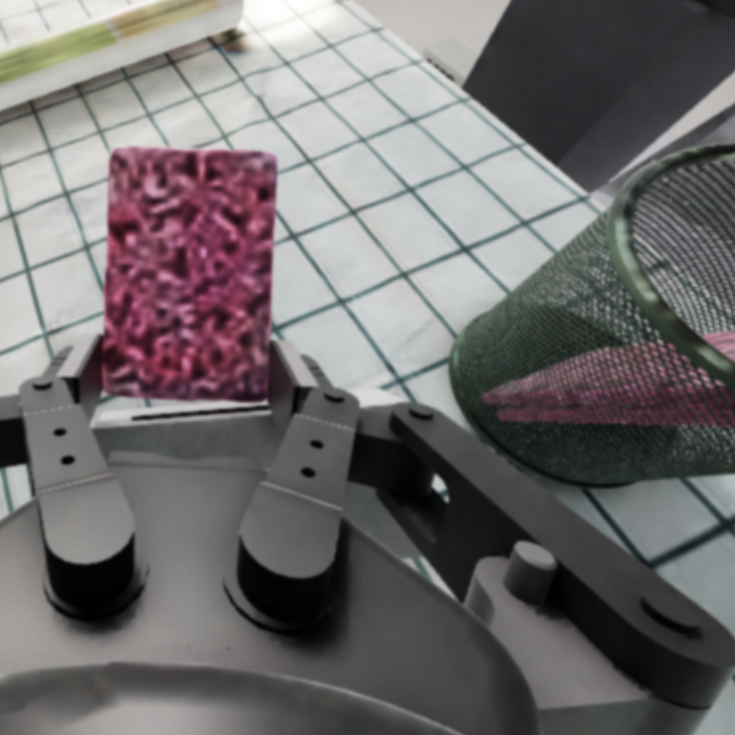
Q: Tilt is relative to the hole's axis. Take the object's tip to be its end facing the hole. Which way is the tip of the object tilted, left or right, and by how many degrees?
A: Left, 7 degrees

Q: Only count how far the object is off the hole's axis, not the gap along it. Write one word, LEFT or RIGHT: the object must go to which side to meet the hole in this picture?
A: RIGHT

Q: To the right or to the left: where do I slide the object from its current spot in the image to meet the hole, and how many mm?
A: To the right, 10.2 mm
